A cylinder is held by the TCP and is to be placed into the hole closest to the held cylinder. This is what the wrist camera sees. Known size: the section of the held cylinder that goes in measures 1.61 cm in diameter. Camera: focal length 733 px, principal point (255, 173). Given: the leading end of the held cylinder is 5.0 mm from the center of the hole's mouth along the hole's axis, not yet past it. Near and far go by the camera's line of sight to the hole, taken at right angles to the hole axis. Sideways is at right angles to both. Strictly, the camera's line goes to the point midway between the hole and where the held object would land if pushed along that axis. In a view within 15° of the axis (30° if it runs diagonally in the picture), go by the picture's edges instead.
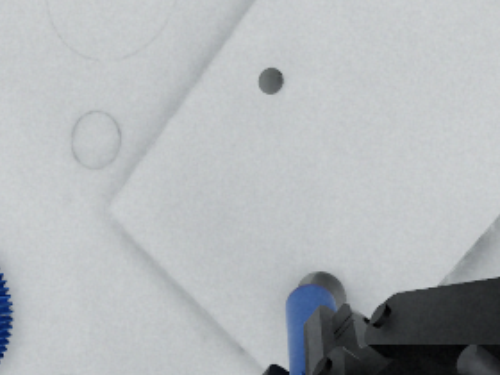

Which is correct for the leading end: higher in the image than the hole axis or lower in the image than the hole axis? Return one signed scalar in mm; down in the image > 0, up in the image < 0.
1

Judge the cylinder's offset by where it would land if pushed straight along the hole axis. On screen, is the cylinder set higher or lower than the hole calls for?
lower

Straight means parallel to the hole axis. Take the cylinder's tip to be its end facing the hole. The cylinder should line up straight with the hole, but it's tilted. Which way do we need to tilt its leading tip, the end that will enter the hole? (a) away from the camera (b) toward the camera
b

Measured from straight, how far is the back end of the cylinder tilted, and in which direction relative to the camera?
12.8°, toward the camera
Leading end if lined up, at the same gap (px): (315, 300)
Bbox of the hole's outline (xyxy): [295, 271, 346, 324]
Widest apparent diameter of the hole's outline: 53 px
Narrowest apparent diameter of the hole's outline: 49 px

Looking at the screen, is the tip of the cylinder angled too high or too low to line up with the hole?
Too high

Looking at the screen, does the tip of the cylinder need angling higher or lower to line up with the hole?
Lower

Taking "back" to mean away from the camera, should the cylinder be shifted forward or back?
forward
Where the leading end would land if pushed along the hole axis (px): (315, 304)
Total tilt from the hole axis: 26.8°
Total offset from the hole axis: 3 mm
